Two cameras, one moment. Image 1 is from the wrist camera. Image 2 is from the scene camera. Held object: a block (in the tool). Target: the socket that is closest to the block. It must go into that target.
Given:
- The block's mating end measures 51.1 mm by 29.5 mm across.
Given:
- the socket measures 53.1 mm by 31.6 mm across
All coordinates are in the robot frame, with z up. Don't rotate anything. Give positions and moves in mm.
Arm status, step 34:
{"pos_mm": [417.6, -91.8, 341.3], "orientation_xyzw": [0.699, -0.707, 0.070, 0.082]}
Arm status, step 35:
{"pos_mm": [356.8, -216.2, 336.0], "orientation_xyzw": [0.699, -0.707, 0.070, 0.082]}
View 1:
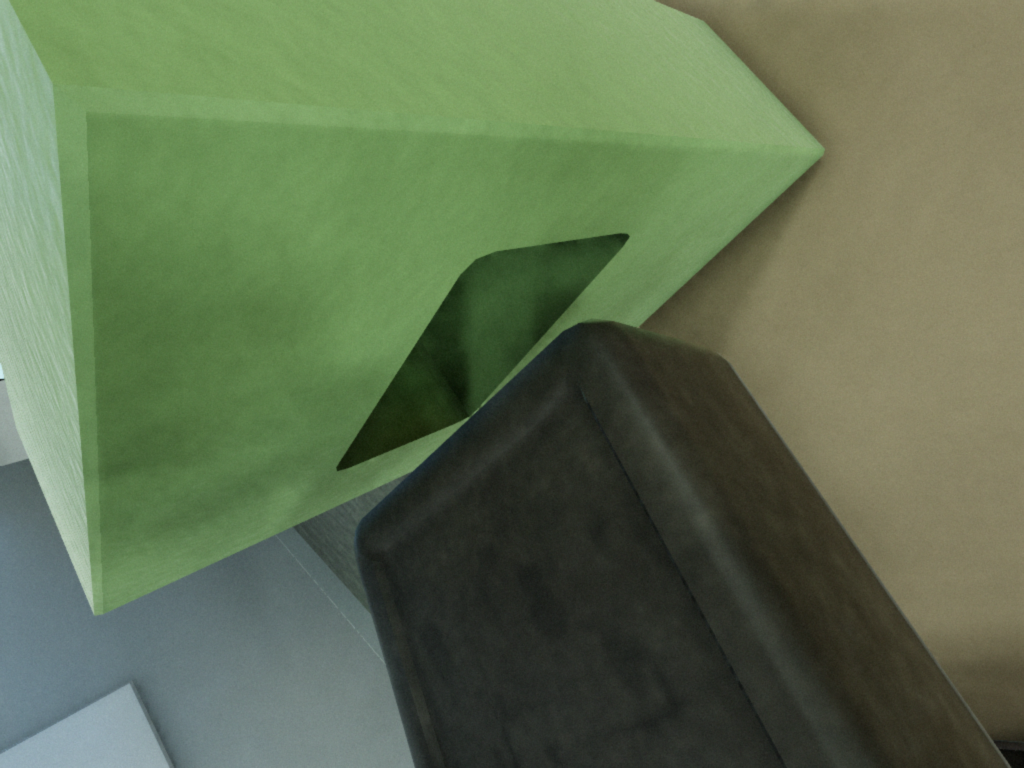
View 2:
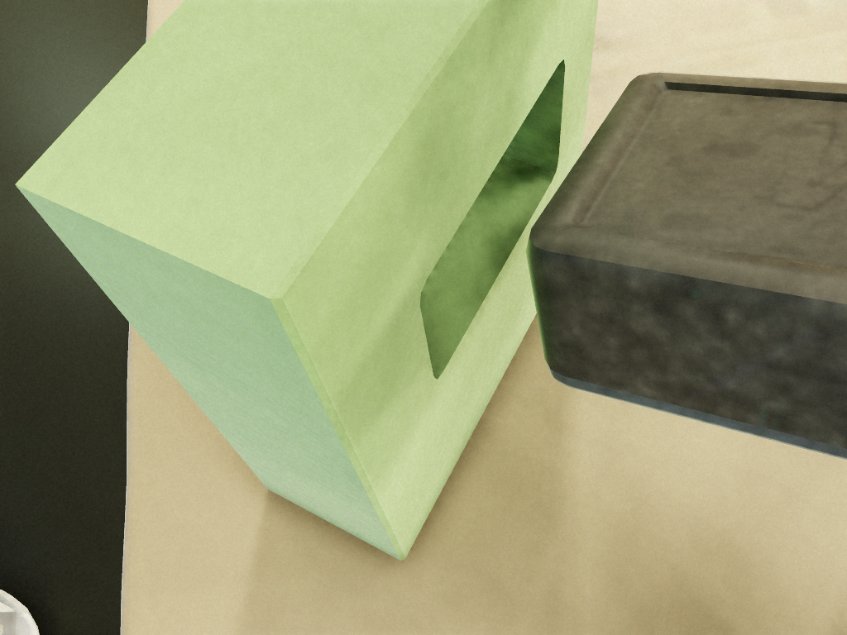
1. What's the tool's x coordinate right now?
356.8
